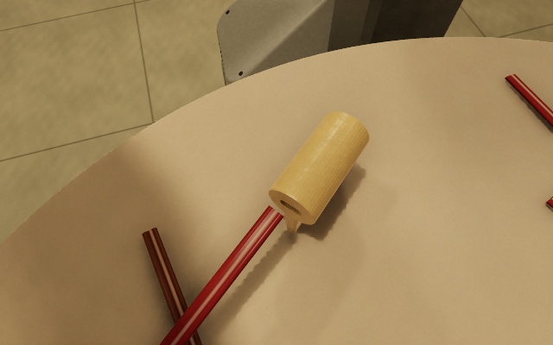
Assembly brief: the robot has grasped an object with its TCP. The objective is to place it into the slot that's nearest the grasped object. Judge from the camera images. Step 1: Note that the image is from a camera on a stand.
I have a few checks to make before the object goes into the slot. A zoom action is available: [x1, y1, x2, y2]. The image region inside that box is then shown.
[190, 140, 330, 280]
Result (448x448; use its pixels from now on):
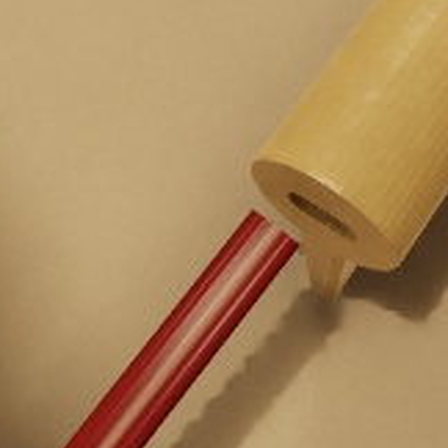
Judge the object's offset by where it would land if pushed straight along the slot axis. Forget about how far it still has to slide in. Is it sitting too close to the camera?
Yes
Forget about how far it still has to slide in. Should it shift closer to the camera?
No
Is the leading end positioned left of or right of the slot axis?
Left
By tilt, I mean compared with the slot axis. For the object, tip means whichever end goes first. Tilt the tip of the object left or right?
Left
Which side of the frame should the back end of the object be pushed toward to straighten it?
Right
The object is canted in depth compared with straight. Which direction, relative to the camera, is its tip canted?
Toward the camera
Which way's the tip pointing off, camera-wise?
Toward the camera.
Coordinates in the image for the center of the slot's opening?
[322, 216]
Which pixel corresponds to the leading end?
[276, 227]
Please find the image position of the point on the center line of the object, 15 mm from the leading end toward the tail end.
[181, 348]
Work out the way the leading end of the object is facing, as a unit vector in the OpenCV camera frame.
[0.61, -0.77, 0.18]
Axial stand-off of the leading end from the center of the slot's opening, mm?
4.3 mm
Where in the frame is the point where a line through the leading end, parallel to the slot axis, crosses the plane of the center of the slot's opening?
[300, 193]
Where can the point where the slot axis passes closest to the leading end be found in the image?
[298, 250]
